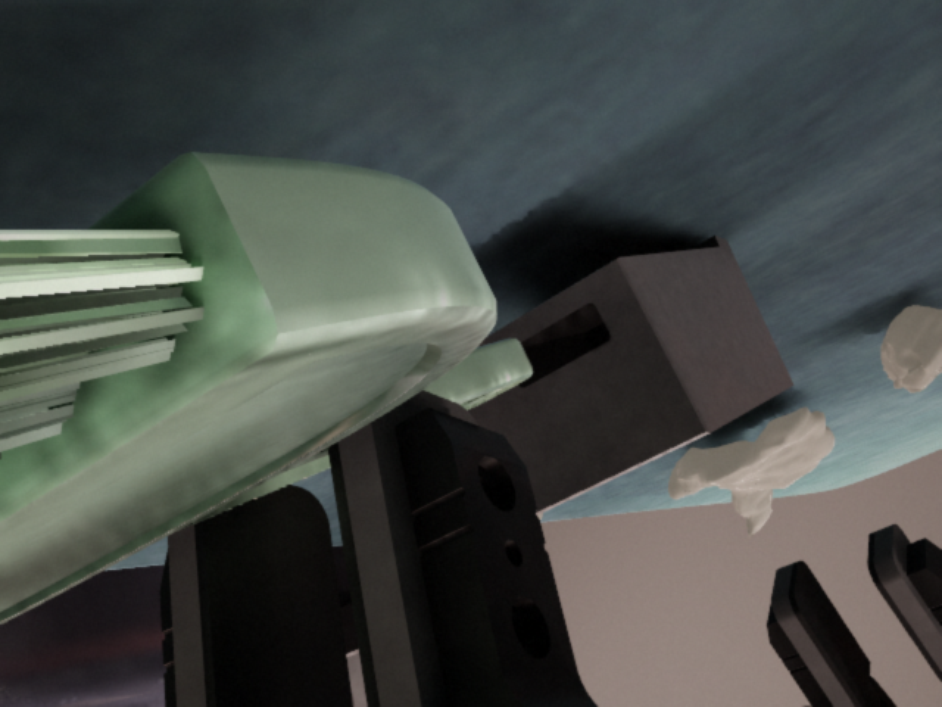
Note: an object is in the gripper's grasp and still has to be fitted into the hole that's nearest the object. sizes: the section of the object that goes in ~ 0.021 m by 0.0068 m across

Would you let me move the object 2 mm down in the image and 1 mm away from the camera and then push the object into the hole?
No. That move goes the wrong way. Swing the object's rear end 3 degrees away from the camera, pivoting on its leading end. Move the object 2 mm up in the image and 1 mm away from the camera. Then slide it straight in.
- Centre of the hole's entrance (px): (555, 346)
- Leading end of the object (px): (497, 373)
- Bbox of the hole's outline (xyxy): [502, 300, 612, 390]
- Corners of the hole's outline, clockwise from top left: (502, 353), (592, 300), (612, 338), (520, 390)
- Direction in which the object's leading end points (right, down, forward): [0.46, -0.14, 0.88]
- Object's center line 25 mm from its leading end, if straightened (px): (414, 395)
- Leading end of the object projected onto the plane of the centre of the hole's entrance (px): (565, 354)
